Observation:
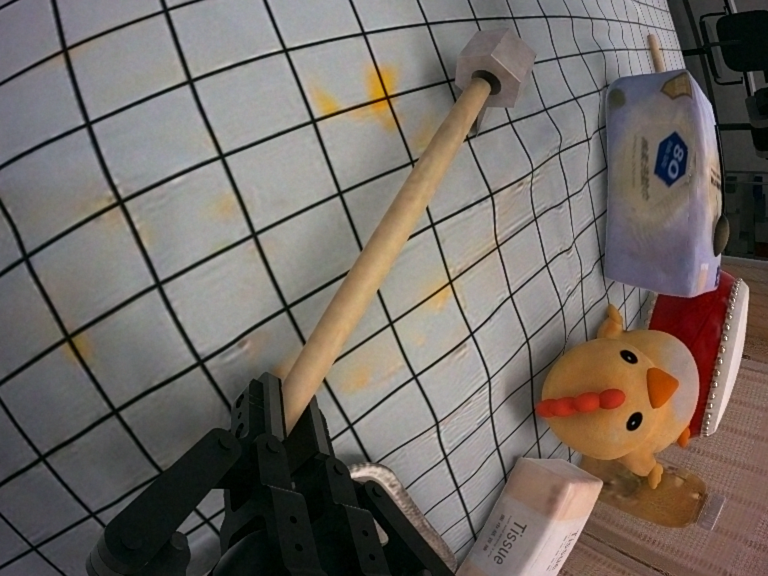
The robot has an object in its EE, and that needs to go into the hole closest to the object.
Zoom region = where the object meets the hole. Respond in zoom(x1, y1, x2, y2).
zoom(430, 30, 530, 130)
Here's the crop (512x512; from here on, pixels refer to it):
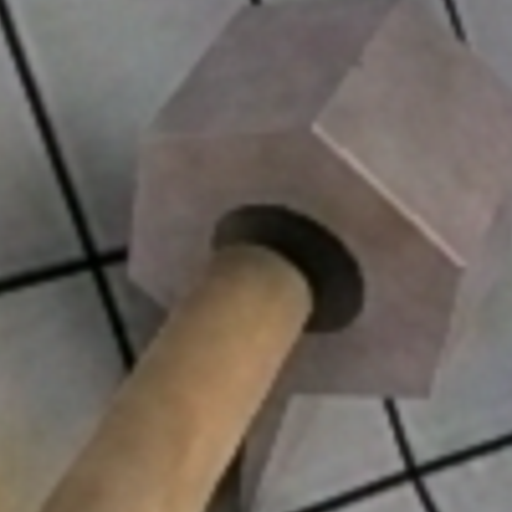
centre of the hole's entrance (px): (286, 270)
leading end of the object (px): (263, 280)
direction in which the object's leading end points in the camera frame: [0.50, -0.85, 0.18]
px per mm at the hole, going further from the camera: 6.4
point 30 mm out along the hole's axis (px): (170, 452)
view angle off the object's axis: 48 degrees
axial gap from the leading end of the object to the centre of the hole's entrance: 0 mm
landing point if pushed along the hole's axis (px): (264, 279)
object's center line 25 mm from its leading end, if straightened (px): (167, 428)
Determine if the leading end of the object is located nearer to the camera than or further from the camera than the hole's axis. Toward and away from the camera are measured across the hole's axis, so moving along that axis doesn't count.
further
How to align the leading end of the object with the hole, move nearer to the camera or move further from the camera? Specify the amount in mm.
nearer, 3 mm
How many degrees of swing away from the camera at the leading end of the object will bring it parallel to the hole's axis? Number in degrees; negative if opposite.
2
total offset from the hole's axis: 3 mm
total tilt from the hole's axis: 2 degrees
